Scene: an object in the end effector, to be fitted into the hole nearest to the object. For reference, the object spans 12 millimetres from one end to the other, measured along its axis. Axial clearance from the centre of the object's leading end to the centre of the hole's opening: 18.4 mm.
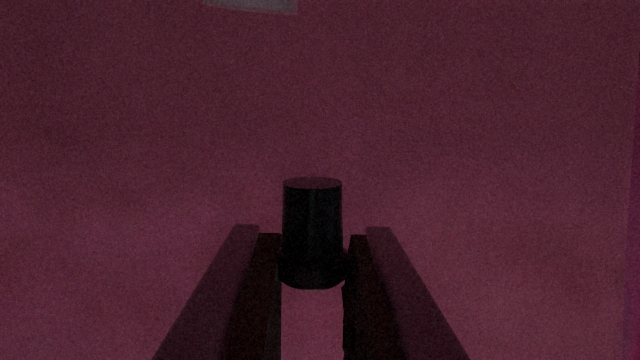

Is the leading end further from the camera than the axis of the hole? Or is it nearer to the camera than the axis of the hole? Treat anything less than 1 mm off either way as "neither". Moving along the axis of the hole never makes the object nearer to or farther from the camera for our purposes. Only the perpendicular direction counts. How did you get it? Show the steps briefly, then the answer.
Leading end at (312, 182), hole at (250, 9)
Gap along the axis ≈ 18.4 mm
Pushed straight in, it lands at (328, 19)
Its miss has a component of 1.7 px further from the camera
Scale that way ≈ 0.5 px/mm
Offset = 1.7 / 0.5 = 3.4 mm
=> further

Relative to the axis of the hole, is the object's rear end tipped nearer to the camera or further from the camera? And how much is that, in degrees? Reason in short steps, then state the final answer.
Leading end at (312, 182)
10 mm back along its center line: (312, 264)
If it were straight, that would be at (304, 263)
The difference has a component of 0.8 px nearer to the camera
At about 3.08 px/mm, that's 0.8 / 3.08 = 0.3 mm
Its rear end leans asin(0.3 / 10) = 2° that way, so its leading end points further from the camera
=> nearer, 2°

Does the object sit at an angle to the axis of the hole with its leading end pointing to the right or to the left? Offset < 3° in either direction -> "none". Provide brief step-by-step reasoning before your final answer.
Leading end at (312, 182)
10 mm back along its center line: (312, 264)
If it were straight, that would be at (304, 263)
The difference has a component of 7.6 px to the right
At about 8.31 px/mm, that's 7.6 / 8.31 = 0.9 mm
Its rear end leans asin(0.9 / 10) = 5° that way, so its leading end points to the left
=> left

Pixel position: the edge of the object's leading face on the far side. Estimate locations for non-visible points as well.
(311, 176)

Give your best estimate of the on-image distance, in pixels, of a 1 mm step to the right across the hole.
9.9

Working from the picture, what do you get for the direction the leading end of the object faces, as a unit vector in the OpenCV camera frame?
[0.00, -0.98, -0.20]

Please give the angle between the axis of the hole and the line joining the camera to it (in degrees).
87°

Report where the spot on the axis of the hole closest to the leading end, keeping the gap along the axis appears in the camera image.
(238, 183)
